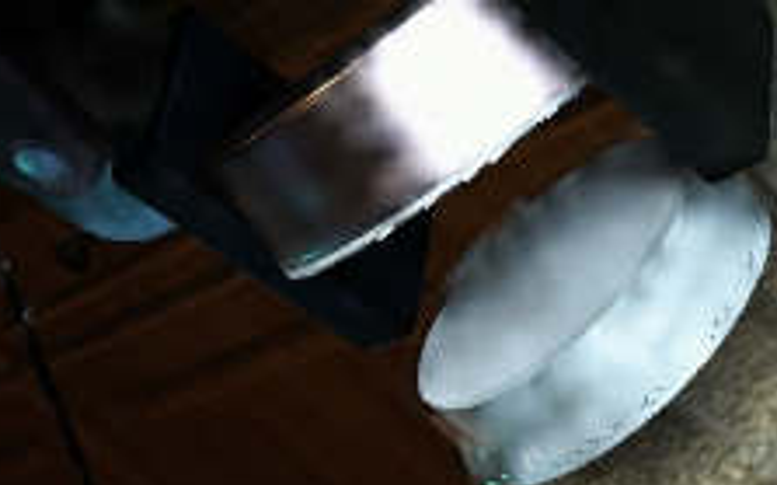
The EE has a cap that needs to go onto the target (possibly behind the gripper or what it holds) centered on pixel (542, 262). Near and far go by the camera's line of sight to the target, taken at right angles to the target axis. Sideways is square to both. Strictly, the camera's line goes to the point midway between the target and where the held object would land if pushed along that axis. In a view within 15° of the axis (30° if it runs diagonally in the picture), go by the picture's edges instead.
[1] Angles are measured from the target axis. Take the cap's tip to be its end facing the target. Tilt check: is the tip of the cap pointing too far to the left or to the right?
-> left
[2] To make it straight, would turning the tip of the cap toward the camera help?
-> No
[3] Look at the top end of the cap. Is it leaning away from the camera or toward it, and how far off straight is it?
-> Away from the camera, 11 degrees
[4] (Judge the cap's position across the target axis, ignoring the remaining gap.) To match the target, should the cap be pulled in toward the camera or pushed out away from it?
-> Pulled in
